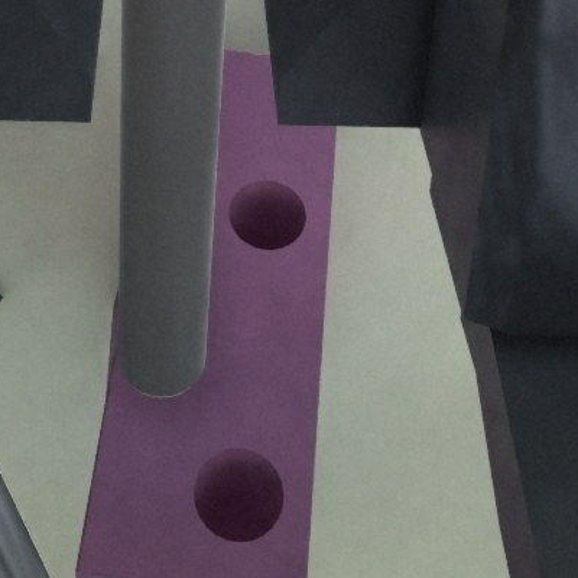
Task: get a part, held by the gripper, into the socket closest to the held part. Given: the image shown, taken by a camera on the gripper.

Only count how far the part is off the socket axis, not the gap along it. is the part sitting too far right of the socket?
no
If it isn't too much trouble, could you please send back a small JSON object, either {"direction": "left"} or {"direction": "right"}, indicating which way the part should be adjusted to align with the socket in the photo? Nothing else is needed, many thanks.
{"direction": "right"}
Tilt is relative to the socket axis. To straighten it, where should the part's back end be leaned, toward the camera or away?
It should be leaned toward the camera.
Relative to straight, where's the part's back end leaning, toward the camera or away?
It's leaning away from the camera.
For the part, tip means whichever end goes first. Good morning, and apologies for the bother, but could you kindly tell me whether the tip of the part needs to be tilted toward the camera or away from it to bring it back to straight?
Away
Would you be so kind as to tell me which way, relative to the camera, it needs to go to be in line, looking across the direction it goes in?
Toward the camera
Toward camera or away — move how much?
4.3 mm toward the camera.
